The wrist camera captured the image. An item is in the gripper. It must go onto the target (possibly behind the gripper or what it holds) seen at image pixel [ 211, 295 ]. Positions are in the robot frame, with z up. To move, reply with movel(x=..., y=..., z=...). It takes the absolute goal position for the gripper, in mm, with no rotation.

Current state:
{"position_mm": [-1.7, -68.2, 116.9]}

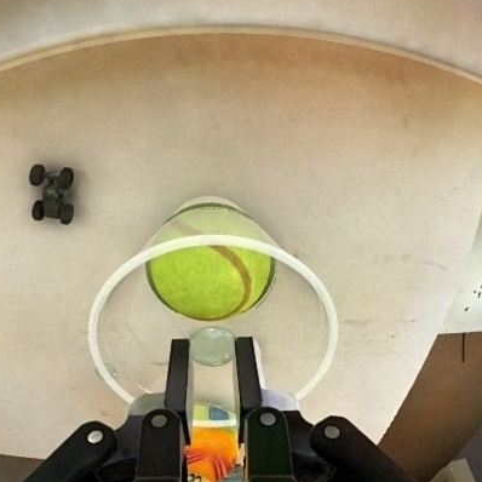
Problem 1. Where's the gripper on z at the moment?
116.9
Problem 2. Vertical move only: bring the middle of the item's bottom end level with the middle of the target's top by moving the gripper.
movel(x=-1.7, y=-68.2, z=86.5)
